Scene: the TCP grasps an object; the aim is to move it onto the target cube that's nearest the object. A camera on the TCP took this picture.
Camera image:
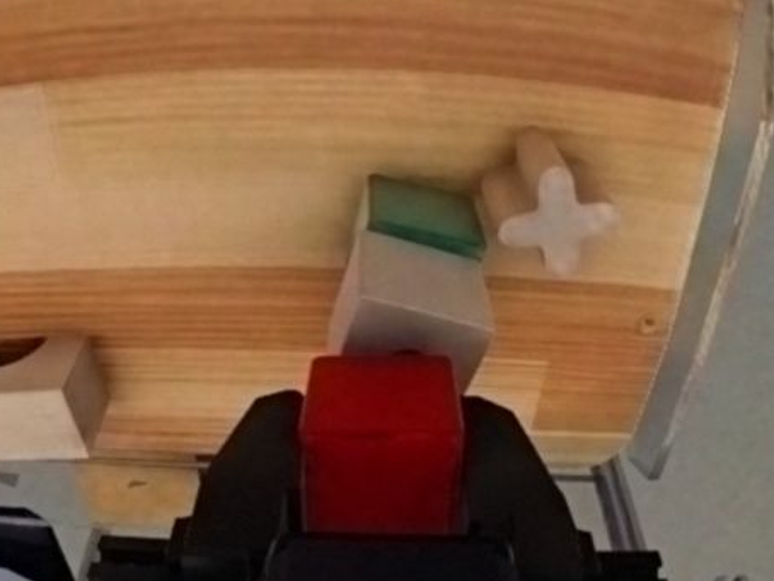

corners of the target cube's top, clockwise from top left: [359, 295], [499, 331], [448, 429], [322, 400]
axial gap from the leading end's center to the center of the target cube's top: 5.4 mm

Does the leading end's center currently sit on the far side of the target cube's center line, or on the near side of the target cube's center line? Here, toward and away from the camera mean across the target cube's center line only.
far side

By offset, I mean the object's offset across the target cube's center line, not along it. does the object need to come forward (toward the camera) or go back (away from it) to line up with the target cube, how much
forward, 8.2 mm
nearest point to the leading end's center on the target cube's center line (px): [409, 383]
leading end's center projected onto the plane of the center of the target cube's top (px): [381, 397]

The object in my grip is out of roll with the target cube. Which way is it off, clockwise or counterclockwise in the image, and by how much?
Counterclockwise, by 17.4°.

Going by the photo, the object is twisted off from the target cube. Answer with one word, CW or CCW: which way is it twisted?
CCW

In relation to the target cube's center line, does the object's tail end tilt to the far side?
no
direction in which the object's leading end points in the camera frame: [0.08, -0.57, 0.81]
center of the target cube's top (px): [407, 367]
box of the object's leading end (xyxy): [311, 352, 451, 468]
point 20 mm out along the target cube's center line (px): [412, 431]
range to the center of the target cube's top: 15.8 cm

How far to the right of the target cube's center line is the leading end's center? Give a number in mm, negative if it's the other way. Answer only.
-6.2

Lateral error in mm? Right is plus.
-6.2 mm
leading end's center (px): [381, 413]
